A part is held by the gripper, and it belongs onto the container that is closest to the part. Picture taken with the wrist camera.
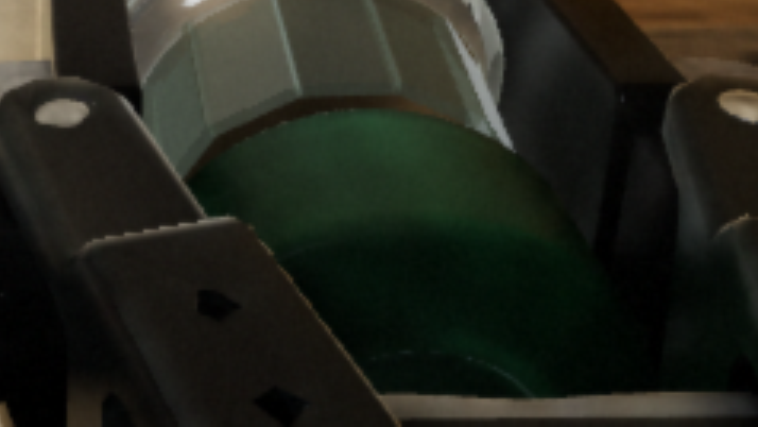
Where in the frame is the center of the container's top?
(336, 224)
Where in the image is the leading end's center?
(355, 300)
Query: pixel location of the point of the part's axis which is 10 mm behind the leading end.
(381, 382)
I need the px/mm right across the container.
11.0
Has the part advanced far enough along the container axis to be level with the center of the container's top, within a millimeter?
no
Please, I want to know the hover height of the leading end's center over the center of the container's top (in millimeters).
7.2 mm
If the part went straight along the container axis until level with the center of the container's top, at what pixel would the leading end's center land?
(338, 238)
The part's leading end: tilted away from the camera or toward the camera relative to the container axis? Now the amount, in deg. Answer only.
away, 9°
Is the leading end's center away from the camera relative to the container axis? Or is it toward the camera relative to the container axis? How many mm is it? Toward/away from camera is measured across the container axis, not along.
away, 1.8 mm
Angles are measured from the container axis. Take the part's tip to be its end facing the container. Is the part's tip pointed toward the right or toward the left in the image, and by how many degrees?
Toward the left, 2°
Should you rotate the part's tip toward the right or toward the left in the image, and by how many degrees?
Toward the right, 2°
